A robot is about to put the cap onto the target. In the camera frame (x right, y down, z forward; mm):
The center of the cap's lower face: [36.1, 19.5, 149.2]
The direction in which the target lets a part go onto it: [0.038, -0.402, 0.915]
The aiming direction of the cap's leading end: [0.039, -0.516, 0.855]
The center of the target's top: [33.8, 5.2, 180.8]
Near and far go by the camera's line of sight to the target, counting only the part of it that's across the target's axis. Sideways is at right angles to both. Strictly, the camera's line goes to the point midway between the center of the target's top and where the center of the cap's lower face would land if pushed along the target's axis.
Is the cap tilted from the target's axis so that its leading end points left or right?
right
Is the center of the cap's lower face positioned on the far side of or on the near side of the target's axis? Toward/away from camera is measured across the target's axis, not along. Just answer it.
far side
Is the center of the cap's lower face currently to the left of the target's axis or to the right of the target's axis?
right
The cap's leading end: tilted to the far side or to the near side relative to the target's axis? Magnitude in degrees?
7 degrees to the near side
